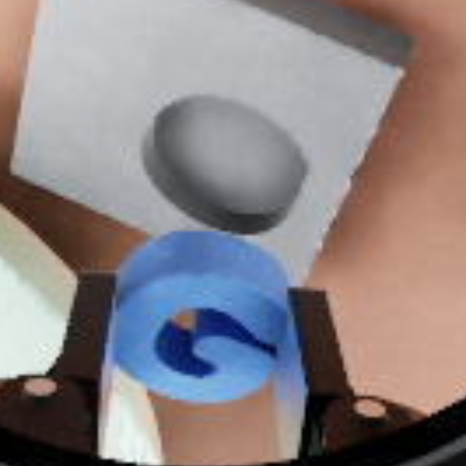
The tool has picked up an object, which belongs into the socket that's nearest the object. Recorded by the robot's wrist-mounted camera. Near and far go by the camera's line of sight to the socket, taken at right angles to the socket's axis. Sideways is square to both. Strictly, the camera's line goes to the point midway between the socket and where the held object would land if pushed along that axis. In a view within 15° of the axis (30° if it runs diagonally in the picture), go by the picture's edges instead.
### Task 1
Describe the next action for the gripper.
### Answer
Tilt the object's tail end 16° left and 9° to the far side, pivoting on its leading end. Shift the object 7.4 mm left. Then slide it straight in.
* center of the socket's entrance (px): (222, 165)
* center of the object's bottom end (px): (200, 293)
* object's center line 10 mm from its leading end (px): (199, 332)
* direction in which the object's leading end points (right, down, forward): [-0.07, -0.60, 0.79]
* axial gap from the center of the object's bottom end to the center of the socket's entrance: 34.7 mm
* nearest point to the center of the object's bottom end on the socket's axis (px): (163, 276)
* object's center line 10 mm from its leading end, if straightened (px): (181, 332)
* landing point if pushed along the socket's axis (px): (255, 180)
